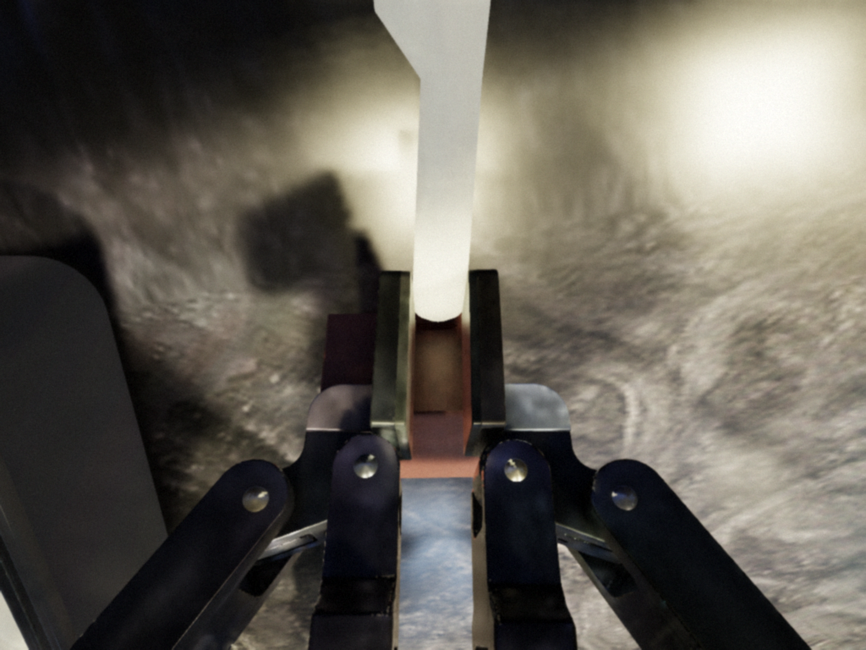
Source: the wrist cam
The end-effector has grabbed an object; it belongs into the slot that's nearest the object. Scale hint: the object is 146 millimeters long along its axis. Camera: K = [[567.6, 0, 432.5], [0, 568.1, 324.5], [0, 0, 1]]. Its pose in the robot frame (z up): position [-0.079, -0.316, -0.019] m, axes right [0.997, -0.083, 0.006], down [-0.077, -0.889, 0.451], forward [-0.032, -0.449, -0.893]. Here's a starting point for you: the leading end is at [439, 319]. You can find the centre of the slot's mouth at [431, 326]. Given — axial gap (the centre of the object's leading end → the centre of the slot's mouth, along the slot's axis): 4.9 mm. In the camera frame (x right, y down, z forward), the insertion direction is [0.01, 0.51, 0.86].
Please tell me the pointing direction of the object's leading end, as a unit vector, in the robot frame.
[-0.06, -0.84, -0.54]

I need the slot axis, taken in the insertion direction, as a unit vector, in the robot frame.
[-0.06, -0.84, -0.54]

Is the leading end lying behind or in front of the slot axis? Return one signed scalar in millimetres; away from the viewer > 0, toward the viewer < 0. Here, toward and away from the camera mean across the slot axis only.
-0.7

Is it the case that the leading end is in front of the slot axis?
yes

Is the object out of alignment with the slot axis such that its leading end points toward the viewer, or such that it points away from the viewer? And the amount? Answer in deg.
away, 0.5°

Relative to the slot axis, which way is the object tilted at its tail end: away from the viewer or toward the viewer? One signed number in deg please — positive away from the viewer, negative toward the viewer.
-0.5

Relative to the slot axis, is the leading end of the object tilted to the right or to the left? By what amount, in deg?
left, 0.2°

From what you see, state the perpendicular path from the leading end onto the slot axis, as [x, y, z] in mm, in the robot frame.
[-2.0, 0.5, -0.6]

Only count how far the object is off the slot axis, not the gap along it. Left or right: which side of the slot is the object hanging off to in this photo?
right

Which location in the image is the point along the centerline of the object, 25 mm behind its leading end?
[439, 258]

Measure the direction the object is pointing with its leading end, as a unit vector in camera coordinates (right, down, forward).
[0.00, 0.50, 0.86]

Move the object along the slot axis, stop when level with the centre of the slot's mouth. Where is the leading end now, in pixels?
[439, 329]
